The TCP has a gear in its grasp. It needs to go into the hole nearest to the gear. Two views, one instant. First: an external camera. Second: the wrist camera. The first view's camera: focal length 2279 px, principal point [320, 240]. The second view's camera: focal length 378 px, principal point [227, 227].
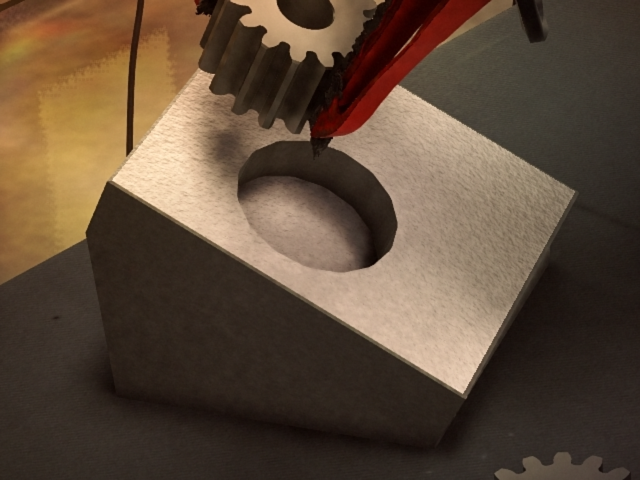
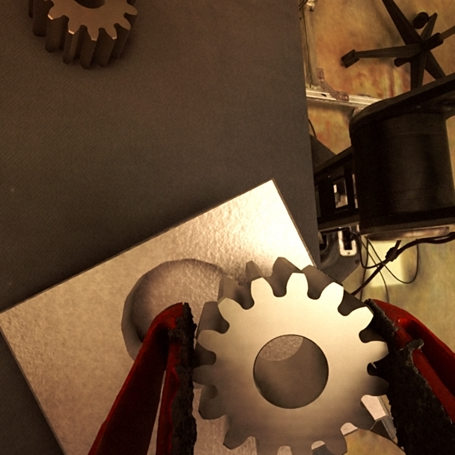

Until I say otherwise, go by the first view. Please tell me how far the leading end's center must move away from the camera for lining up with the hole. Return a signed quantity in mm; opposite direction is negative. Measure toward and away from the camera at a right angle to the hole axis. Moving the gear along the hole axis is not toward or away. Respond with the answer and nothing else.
-10
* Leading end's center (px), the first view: [274, 74]
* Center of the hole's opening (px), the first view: [317, 204]
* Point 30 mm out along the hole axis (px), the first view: [356, 131]
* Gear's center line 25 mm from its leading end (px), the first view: [305, 7]
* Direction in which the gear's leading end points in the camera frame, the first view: [-0.33, 0.62, 0.71]
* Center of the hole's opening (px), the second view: [187, 324]
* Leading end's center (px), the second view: [275, 333]
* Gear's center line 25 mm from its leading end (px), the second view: [290, 371]
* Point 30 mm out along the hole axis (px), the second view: [174, 357]
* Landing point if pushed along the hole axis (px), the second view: [266, 309]
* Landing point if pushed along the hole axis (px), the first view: [244, 137]

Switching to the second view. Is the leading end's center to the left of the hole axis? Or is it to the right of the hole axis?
Right
